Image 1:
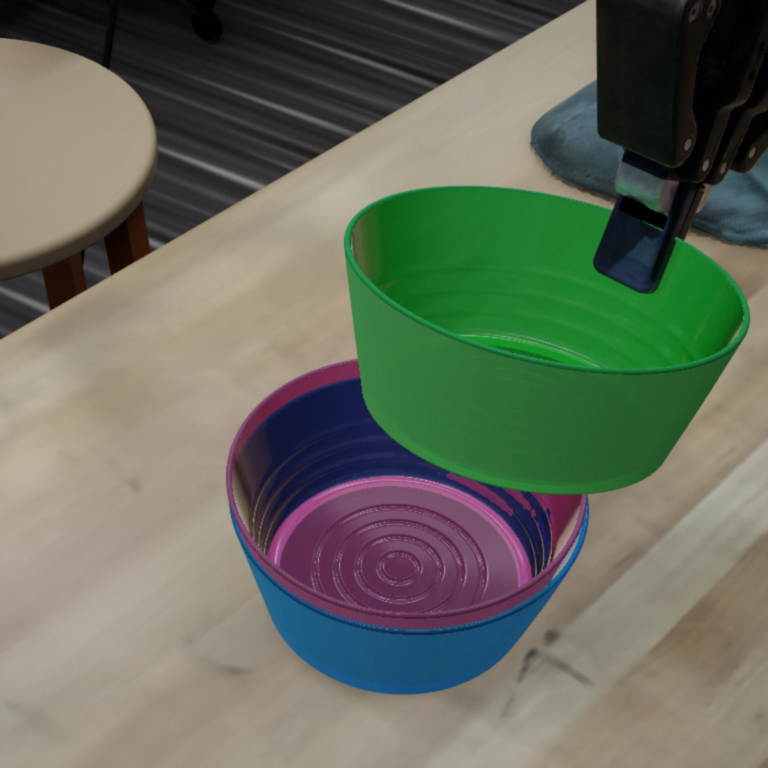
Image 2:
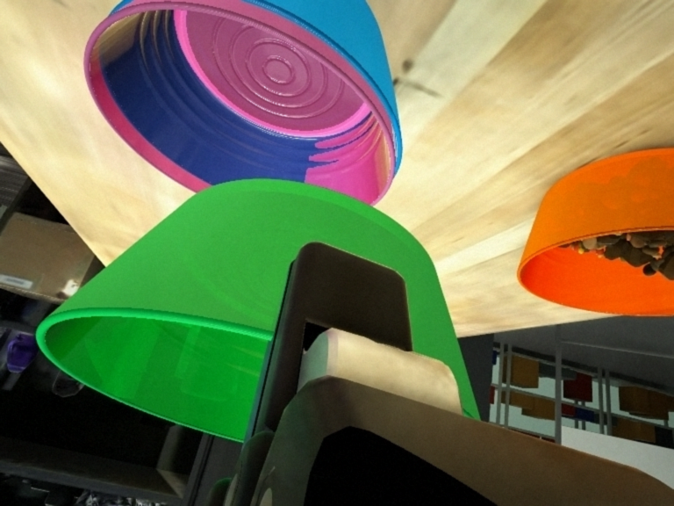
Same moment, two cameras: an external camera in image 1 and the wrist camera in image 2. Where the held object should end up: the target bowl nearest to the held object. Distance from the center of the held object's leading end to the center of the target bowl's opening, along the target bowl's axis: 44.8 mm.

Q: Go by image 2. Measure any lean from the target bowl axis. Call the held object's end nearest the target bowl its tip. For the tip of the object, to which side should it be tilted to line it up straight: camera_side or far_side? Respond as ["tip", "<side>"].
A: ["tip", "camera_side"]
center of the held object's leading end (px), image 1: x=514, y=414
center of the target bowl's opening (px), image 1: x=406, y=475
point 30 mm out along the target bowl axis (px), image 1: x=412, y=408
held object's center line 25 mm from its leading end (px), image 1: x=531, y=342
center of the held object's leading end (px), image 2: x=304, y=274
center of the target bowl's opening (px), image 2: x=247, y=151
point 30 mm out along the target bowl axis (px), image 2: x=224, y=215
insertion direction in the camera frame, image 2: [0.21, -0.91, 0.37]
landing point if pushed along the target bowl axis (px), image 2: x=330, y=172
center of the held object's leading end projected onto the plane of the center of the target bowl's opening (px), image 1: x=499, y=515
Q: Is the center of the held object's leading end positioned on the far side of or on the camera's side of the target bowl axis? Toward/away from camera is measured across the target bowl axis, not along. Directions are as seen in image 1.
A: camera's side
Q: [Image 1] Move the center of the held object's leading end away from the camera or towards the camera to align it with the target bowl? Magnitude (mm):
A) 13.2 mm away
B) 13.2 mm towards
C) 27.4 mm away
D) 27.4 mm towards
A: A
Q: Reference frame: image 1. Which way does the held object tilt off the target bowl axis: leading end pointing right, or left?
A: left
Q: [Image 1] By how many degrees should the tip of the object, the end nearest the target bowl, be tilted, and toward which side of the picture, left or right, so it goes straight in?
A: 5° to the right
